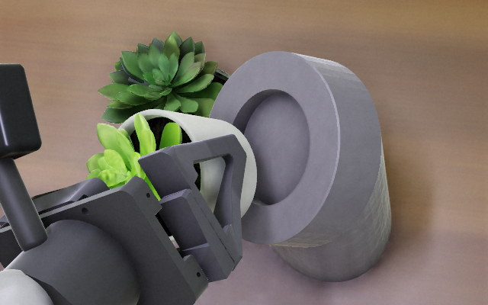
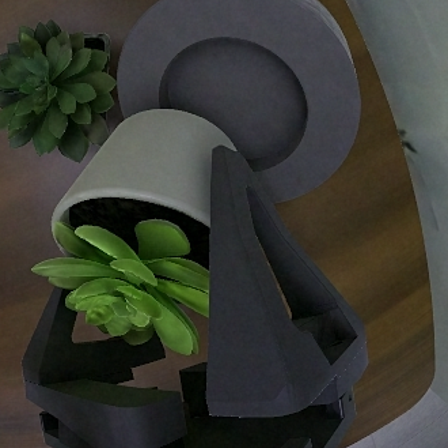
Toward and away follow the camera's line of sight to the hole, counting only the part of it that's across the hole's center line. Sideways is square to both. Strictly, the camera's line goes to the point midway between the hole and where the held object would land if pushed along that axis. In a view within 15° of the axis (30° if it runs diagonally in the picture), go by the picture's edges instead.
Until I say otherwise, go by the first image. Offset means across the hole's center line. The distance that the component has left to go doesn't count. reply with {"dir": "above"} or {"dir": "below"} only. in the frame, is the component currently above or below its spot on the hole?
{"dir": "below"}

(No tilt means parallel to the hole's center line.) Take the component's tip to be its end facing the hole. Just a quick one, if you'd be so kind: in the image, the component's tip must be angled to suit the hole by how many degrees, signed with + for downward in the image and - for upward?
+5.8°

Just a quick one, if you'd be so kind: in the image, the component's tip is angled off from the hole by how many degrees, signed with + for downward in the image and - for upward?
-5.8°

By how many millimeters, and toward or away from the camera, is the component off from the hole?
29.3 mm away from the camera.

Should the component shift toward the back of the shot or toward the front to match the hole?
Toward the front

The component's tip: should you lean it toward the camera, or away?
toward

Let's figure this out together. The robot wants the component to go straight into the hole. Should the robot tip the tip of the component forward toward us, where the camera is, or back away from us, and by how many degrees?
Forward toward us, 8.5 degrees.

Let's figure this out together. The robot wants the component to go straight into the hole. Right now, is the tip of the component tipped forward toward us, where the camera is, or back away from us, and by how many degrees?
Back away from us, 8.5 degrees.
